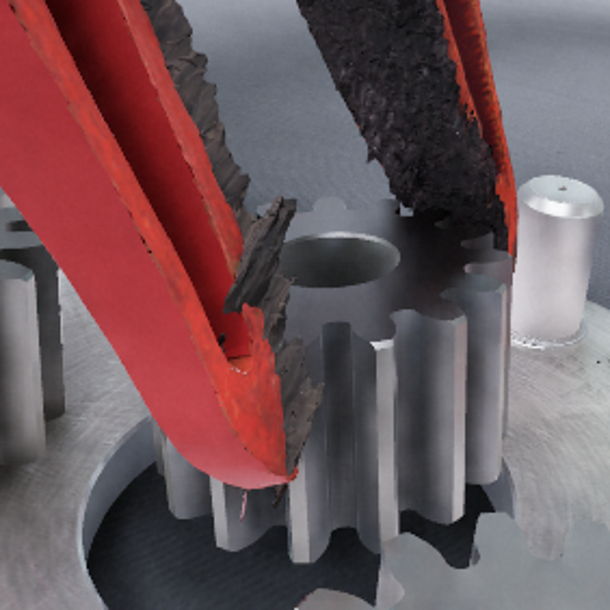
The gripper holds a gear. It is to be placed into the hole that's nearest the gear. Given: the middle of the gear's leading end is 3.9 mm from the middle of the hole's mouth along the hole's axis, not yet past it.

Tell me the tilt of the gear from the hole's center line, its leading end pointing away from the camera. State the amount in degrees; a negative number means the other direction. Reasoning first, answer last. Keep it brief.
If it were straight, the gear would be seen about 50° from end-on
It's seen about 55° from end-on
Its top leans 55 - 50 = 5° away from the camera, so its leading end points towards the camera
So: -5
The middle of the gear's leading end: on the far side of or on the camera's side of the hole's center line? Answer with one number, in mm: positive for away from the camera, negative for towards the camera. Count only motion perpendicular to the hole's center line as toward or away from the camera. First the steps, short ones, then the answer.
Leading end at [339, 441], hole at [311, 490]
Gap along the axis ≈ 3.9 mm
Pushed straight in, it lands at [337, 466]
Its miss has a component of 24.5 px away from the camera
Scale that way ≈ 5.63 px/mm
Offset = 24.5 / 5.63 = 4.4 mm
So: 4.4
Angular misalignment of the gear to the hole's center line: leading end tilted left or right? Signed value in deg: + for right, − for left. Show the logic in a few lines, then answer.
Leading end at [339, 441]
20 mm back along its center line: [333, 298]
If it were straight, that would be at [351, 304]
The difference has a component of 18.0 px left
At about 8.59 px/mm, that's 18.0 / 8.59 = 2.1 mm
Its top leans asin(2.1 / 20) = 6° that way, so its leading end points right
So: 6
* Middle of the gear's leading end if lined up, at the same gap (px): [313, 464]
